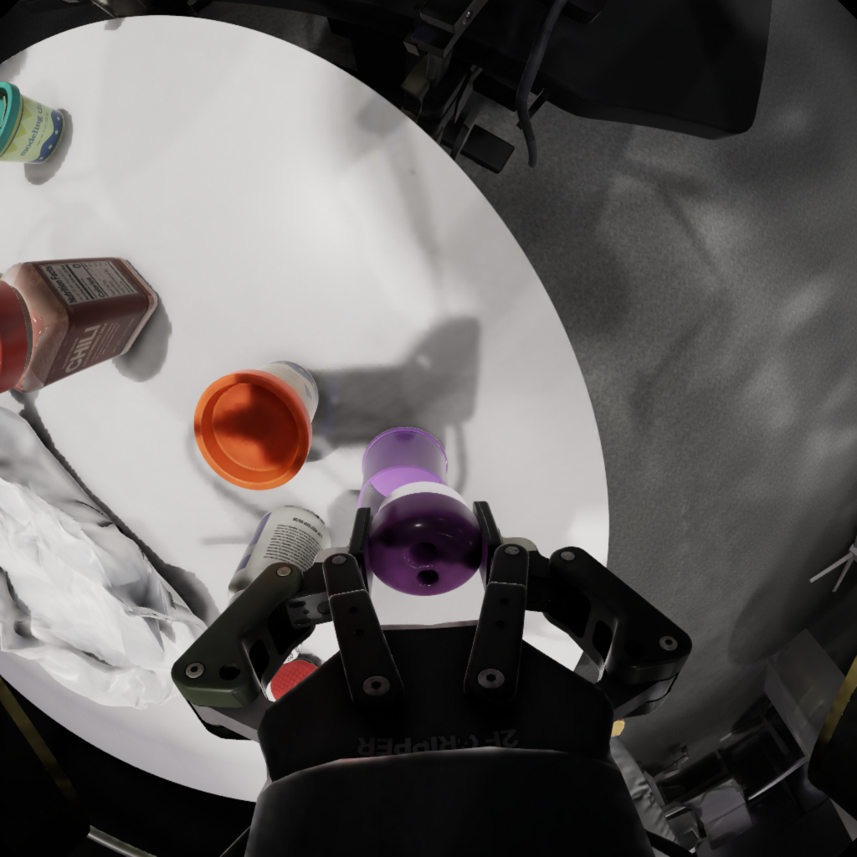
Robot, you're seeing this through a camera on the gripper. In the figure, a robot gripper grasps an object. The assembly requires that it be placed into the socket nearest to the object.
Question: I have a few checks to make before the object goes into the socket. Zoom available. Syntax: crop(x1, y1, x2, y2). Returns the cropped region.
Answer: crop(310, 370, 530, 590)
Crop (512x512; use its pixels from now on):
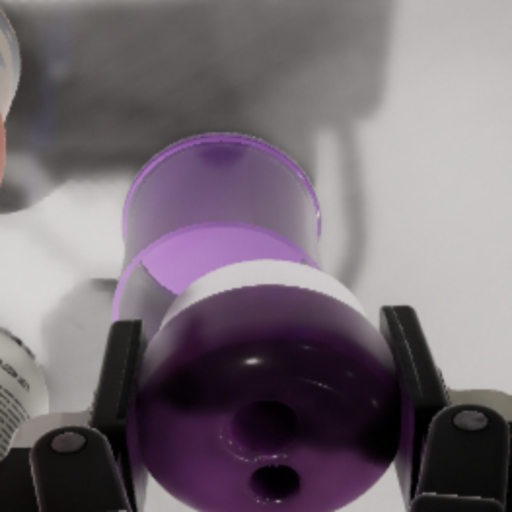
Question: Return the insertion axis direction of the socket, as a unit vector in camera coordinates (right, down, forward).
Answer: [-0.06, -0.36, 0.93]
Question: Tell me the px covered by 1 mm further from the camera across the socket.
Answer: 4.3
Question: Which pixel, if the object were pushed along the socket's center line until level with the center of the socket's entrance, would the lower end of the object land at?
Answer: (262, 320)
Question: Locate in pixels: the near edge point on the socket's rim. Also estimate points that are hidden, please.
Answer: (217, 226)
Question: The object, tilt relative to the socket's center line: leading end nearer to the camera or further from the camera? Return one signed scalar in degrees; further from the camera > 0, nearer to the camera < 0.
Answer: -4
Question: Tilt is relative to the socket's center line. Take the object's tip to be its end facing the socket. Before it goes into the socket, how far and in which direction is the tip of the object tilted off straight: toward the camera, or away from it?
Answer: 4° toward the camera
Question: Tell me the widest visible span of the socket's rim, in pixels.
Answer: 210
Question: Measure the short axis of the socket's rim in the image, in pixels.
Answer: 175
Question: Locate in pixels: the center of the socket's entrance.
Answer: (223, 320)
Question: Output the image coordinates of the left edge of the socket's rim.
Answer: (118, 324)
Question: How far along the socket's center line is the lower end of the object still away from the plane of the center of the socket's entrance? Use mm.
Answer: 10 mm
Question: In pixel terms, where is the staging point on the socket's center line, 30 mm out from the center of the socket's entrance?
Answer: (225, 414)
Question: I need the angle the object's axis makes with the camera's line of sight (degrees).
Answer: 38
